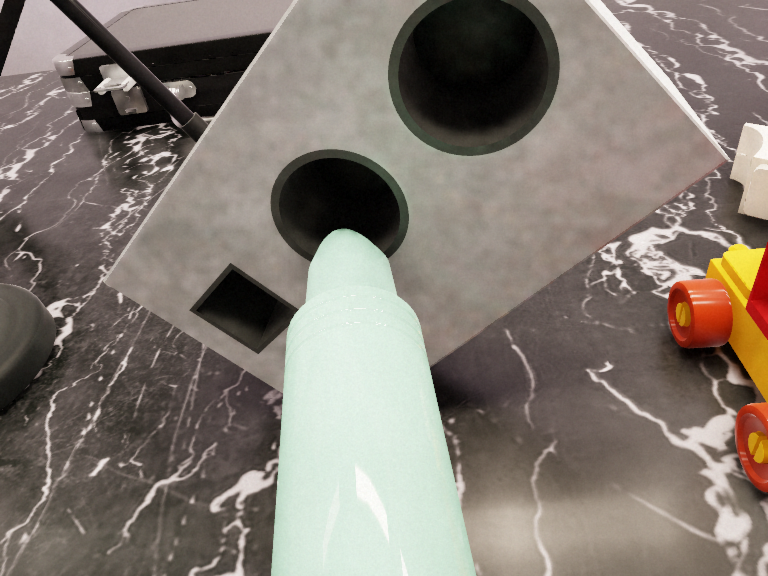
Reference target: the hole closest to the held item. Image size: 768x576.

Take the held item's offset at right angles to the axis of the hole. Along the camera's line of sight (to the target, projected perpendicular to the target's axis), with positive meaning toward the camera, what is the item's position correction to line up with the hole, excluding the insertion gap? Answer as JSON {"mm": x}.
{"mm": 9.1}
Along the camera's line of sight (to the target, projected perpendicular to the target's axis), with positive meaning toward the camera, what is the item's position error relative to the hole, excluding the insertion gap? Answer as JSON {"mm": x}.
{"mm": -9.1}
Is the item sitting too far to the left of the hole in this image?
No
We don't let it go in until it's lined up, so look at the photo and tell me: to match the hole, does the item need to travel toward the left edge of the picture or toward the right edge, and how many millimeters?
Toward the left edge, 5.5 mm
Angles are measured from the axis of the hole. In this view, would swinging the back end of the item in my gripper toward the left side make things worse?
No
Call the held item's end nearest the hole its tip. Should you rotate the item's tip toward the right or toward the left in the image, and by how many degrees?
Toward the right, 12.2°
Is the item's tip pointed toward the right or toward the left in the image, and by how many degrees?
Toward the left, 12.2°
